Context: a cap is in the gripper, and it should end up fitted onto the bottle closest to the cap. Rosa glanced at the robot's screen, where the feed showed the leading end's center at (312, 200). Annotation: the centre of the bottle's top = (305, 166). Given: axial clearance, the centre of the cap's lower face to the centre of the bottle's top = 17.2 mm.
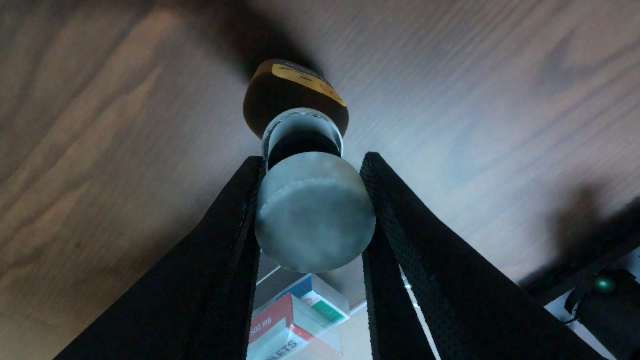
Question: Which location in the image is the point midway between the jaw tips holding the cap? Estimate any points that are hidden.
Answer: (312, 168)
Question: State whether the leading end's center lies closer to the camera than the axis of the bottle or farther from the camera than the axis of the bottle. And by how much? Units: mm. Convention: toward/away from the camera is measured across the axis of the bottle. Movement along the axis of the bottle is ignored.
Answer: 2.4 mm farther
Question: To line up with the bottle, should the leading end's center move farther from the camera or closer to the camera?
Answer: closer
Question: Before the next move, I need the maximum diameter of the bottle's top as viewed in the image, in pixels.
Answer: 74
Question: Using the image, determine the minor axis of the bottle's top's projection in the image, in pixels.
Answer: 66
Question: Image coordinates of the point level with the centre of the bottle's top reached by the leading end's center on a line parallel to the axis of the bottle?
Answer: (307, 172)
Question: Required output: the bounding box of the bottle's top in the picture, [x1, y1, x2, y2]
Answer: [267, 131, 342, 198]
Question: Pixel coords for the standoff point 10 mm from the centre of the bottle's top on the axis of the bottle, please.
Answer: (307, 181)
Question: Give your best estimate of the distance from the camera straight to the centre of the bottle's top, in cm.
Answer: 9.9 cm
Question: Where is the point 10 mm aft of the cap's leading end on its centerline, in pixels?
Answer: (315, 222)
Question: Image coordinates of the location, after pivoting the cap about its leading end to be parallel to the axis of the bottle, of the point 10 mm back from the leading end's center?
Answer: (315, 221)
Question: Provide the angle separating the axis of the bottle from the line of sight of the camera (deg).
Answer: 26.7
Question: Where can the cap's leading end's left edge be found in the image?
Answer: (258, 209)
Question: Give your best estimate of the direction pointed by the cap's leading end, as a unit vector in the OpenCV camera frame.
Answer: [-0.10, -0.49, 0.87]
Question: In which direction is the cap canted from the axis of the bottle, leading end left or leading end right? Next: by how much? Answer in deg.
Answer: 0.7° right
